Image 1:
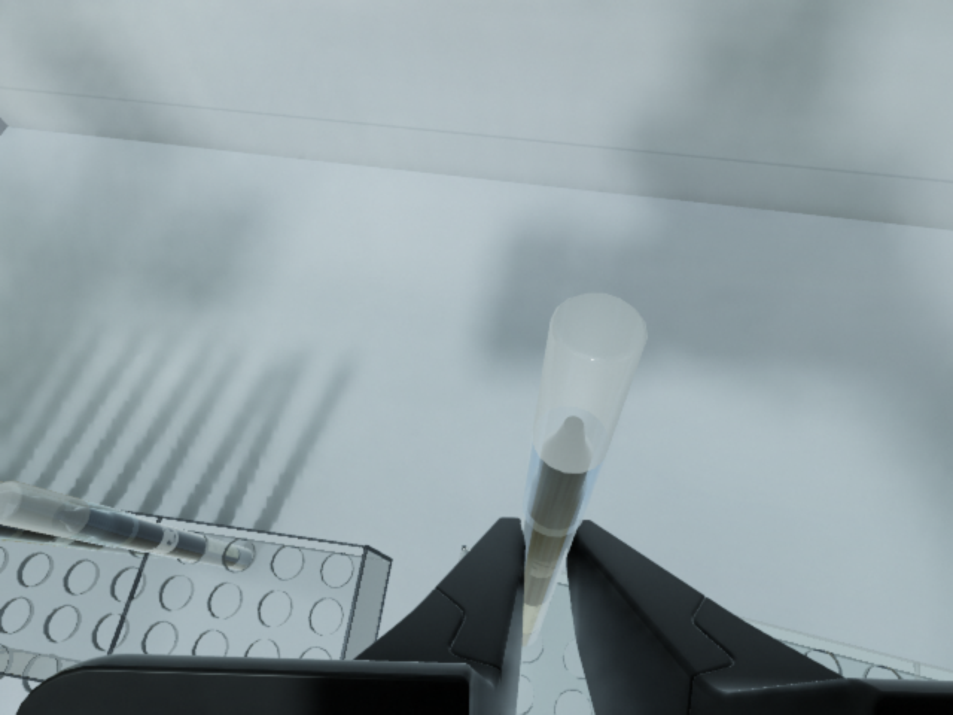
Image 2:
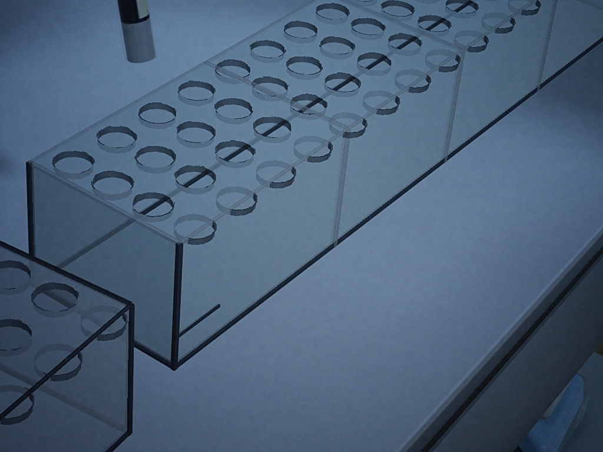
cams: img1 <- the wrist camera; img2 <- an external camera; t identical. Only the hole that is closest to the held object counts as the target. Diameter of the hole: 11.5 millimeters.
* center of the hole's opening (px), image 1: (525, 642)
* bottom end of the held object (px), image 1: (522, 628)
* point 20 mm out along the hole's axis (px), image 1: (526, 644)
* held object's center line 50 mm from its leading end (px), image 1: (536, 574)
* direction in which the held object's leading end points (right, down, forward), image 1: [0.01, 0.61, 0.79]
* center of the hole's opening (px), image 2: (155, 156)
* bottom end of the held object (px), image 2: (141, 57)
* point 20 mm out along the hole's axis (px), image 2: (156, 100)
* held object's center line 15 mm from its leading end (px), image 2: (133, 7)
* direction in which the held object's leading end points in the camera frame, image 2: [0.10, 0.87, 0.48]
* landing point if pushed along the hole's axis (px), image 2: (140, 154)
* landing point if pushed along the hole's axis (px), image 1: (522, 627)
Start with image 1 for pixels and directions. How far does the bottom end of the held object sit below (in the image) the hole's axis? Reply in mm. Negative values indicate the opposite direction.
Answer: -5
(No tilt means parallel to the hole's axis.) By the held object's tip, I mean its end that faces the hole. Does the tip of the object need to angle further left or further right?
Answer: Further right
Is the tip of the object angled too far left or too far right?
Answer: Too far left
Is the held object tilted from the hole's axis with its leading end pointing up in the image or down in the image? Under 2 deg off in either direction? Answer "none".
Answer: down
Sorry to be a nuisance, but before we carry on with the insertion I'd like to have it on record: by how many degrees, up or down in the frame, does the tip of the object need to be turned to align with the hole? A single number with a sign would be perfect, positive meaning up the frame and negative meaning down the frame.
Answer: +12.3°
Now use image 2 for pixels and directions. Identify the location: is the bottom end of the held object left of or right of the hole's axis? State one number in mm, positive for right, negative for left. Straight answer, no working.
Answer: -4
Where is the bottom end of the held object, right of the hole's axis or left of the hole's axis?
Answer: left
